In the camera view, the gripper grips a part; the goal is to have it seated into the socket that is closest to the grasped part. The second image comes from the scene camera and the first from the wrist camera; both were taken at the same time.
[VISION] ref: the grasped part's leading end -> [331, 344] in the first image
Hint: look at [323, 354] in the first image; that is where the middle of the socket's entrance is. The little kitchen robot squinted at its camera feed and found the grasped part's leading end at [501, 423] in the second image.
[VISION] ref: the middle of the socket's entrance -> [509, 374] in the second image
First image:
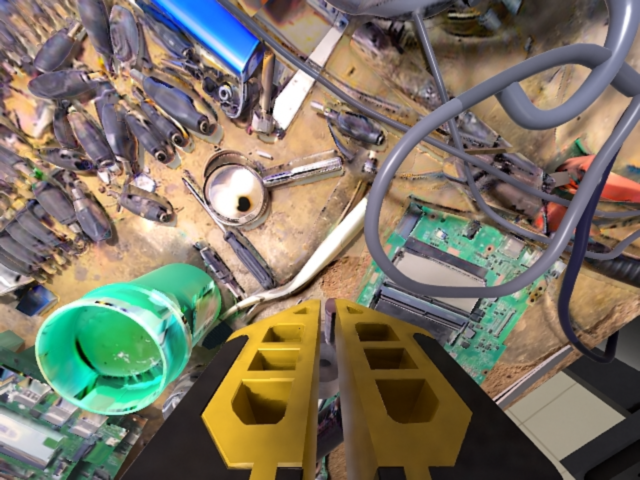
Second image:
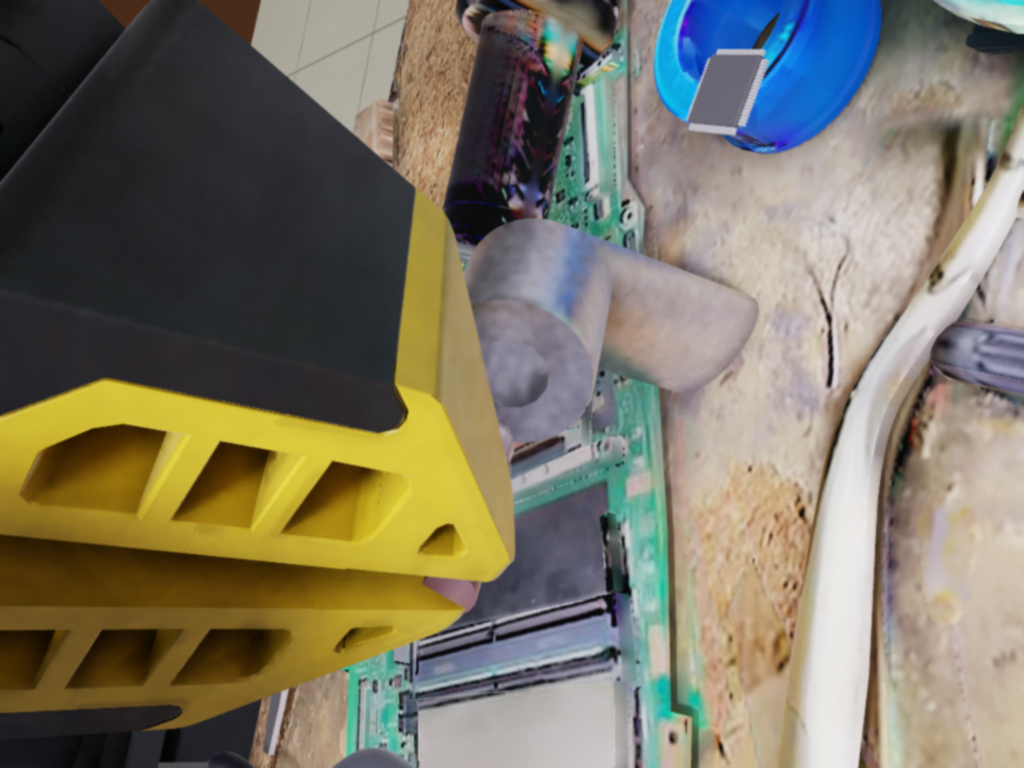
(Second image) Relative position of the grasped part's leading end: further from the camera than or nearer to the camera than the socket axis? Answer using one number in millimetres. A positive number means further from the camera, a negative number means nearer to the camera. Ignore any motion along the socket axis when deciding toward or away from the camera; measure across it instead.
4.2
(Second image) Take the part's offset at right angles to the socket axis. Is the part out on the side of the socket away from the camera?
Yes
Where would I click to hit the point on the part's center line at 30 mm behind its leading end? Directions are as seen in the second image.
[460, 556]
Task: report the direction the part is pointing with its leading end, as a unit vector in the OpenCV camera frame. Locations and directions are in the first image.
[0.01, 0.74, 0.67]
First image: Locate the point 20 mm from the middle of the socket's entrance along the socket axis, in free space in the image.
[324, 337]
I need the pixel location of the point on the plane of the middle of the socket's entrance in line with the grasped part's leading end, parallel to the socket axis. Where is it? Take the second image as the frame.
[508, 398]
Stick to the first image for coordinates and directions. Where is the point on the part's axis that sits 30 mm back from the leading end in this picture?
[333, 313]
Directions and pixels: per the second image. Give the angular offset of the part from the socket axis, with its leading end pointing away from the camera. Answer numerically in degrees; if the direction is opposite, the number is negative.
1
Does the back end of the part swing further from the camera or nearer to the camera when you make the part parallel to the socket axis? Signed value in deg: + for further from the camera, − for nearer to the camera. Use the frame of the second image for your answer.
1
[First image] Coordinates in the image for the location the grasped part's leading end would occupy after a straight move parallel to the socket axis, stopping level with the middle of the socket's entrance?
[330, 350]
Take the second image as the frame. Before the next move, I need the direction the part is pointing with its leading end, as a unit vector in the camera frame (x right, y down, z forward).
[0.16, -0.51, 0.84]
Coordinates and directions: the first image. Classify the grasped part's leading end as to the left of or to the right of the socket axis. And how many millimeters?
Right, 3.4 mm
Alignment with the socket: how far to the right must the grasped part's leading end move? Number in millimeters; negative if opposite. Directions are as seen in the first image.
-3.4
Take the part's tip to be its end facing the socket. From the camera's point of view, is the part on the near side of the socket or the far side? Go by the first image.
The far side.
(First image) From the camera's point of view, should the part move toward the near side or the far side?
Toward the near side.
